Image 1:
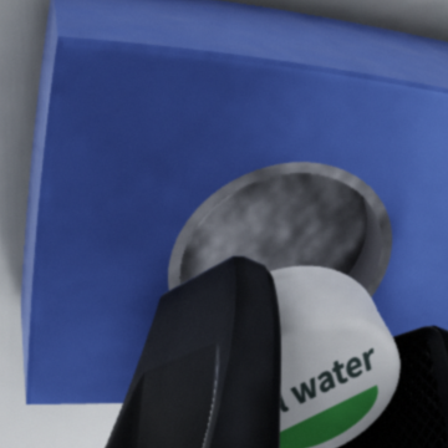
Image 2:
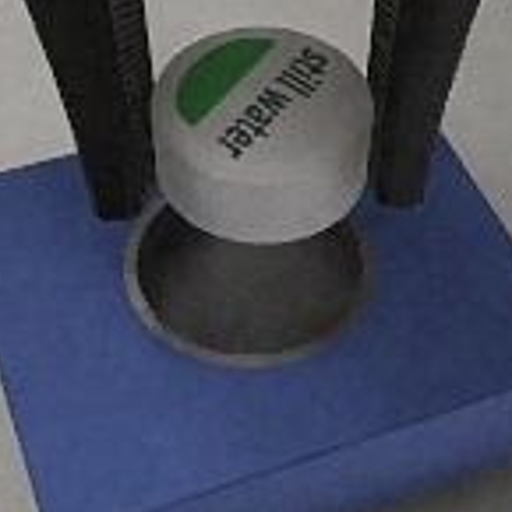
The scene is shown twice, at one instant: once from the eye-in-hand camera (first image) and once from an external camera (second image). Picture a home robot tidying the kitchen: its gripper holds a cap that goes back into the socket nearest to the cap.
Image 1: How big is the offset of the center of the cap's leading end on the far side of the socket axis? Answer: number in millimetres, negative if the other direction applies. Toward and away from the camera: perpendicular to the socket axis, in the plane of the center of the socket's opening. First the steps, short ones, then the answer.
Image 1: leading end at (285,345), socket at (283,265)
Image 2: leading end at (262,161), socket at (250,260)
Let g be the gap along the axis, d the offset away from image 1's camera, and s the offset to the right in image 1
s ≈ -5.3 mm
In image 1 it looks 11.7 mm out along the axis: 0.64 g + 0.77 d + 0.02 s = 11.7
In image 2 it looks 1.8 mm across the axis (right is positive): -0.81 d - 0.59 s = 1.8
Solving: g = 16.5 mm, d = 1.6 mm
=> 1.6
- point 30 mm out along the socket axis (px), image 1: (340,381)
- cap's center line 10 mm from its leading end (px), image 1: (304,387)
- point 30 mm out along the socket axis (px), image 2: (249,117)
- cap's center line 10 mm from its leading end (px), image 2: (262,109)
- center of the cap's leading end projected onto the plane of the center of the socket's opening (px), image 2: (261,235)
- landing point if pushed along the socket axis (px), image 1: (259,284)
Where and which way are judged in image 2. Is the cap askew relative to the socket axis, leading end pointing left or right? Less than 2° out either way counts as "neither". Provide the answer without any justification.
neither
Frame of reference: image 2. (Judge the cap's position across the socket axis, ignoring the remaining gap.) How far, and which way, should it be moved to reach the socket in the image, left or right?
1.8 mm left
